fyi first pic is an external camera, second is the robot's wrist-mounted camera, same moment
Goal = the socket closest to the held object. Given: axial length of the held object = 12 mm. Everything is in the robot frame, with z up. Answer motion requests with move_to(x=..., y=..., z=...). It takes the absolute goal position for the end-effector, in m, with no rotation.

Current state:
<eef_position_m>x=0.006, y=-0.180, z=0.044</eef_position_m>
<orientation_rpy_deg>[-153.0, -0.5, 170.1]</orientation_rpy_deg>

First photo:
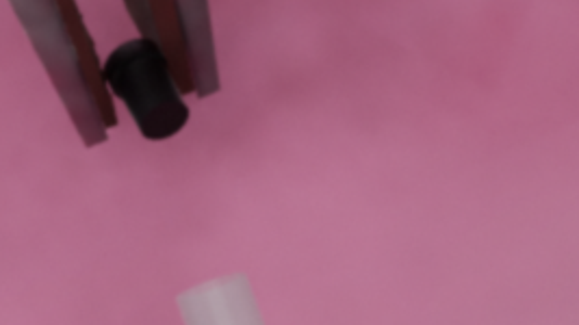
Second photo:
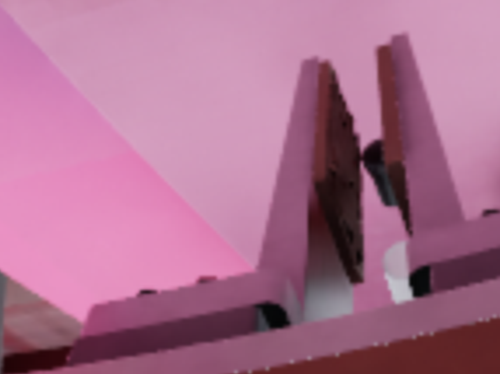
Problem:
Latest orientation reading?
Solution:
[-153.0, -0.5, 170.1]
